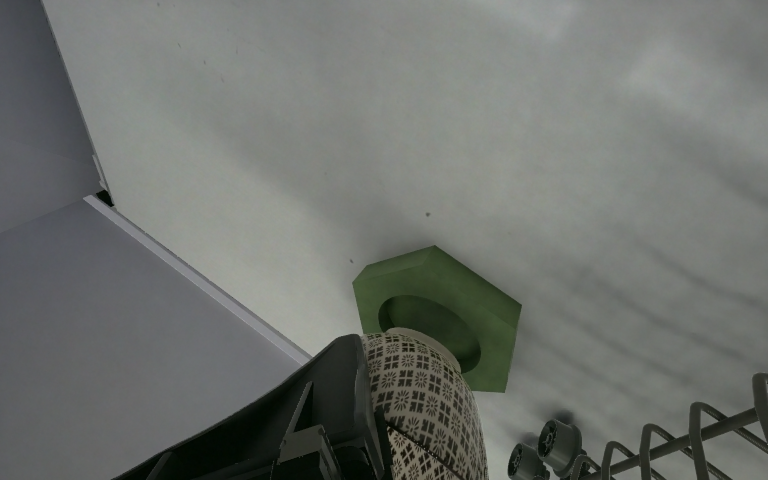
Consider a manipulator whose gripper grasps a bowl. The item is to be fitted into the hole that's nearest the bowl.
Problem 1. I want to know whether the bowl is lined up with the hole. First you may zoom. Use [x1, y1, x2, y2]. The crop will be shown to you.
[290, 230, 500, 440]
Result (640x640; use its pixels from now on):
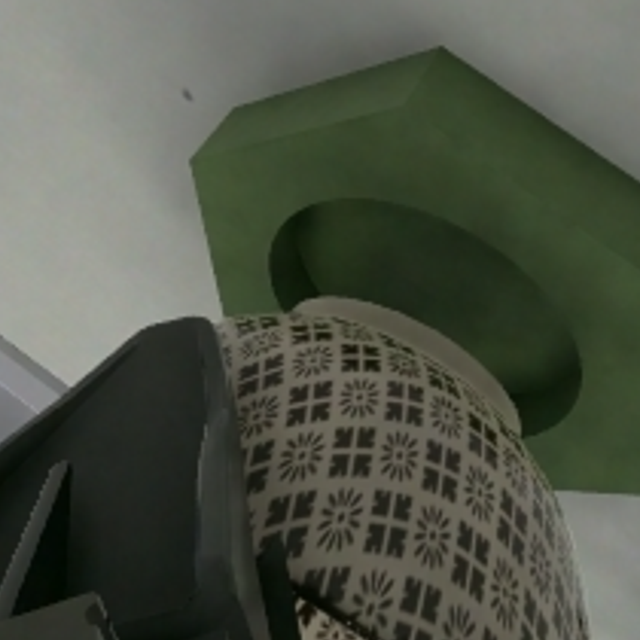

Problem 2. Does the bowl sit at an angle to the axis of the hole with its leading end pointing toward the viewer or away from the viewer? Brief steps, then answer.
If it were straight, the bowl would be seen about 58° from end-on
It's seen about 64° from end-on
Its tail end leans 64 - 58 = 6° away from the viewer, so its leading end points toward the viewer
Answer: toward

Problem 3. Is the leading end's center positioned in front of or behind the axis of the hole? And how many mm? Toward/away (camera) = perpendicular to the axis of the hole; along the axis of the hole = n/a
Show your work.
Leading end at (399, 377), hole at (414, 325)
Gap along the axis ≈ 20.8 mm
Pushed straight in, it lands at (434, 305)
Its miss has a component of 27.4 px toward the viewer
Scale that way ≈ 2.57 px/mm
Offset = 27.4 / 2.57 = 10.7 mm
Answer: 10.7 mm in front
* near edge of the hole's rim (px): (462, 227)
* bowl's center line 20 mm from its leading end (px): (359, 462)
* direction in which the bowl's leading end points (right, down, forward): [0.47, -0.62, 0.63]
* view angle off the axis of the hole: 55°
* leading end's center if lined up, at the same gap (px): (378, 396)
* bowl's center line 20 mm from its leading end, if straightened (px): (360, 457)
